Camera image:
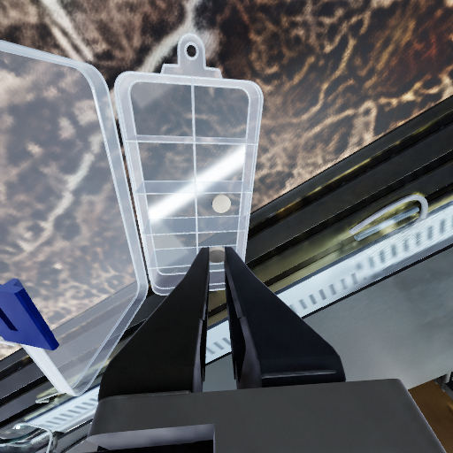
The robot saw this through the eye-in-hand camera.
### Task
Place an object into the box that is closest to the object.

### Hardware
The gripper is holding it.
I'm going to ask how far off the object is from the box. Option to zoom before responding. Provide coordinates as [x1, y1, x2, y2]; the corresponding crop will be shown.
[130, 170, 260, 300]
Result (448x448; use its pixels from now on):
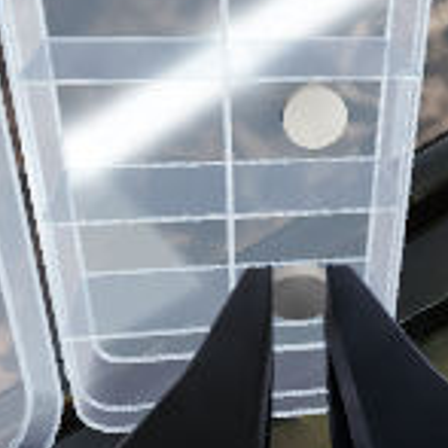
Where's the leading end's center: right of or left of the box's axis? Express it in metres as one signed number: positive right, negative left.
-0.0038
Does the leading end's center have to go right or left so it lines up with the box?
right
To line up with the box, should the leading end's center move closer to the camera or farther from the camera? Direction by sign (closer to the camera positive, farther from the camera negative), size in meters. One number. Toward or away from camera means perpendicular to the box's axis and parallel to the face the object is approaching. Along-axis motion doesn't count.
-0.0031
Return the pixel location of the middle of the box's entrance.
(317, 269)
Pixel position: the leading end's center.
(298, 281)
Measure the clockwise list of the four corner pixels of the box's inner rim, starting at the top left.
(233, 218), (402, 210), (390, 314), (236, 326)
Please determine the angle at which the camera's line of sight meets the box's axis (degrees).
38
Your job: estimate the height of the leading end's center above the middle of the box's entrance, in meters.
0.0062
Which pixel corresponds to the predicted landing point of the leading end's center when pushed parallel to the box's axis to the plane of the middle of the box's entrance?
(294, 260)
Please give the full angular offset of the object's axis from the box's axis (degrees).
13
